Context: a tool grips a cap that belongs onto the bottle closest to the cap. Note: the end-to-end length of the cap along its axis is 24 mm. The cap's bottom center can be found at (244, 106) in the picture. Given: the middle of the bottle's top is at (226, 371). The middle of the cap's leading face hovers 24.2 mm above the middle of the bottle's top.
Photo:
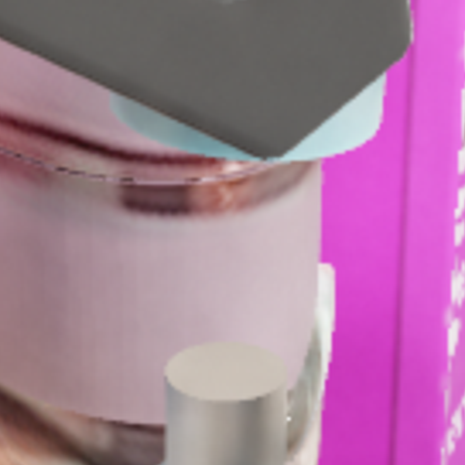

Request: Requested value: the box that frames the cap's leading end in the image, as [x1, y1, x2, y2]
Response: [108, 55, 379, 161]
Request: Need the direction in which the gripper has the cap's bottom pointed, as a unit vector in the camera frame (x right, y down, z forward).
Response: [-0.07, 0.87, 0.49]
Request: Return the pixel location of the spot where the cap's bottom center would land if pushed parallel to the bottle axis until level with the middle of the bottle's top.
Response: (243, 377)
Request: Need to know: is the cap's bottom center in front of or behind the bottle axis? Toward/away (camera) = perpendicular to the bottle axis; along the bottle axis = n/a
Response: In front
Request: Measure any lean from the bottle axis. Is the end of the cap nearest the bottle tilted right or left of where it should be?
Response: left
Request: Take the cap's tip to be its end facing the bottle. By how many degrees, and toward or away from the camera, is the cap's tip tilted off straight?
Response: 2 degrees, toward the camera.
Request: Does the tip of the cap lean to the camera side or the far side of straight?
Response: It leans to the camera side, by 2°.
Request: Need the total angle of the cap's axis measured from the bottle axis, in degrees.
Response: 5 degrees
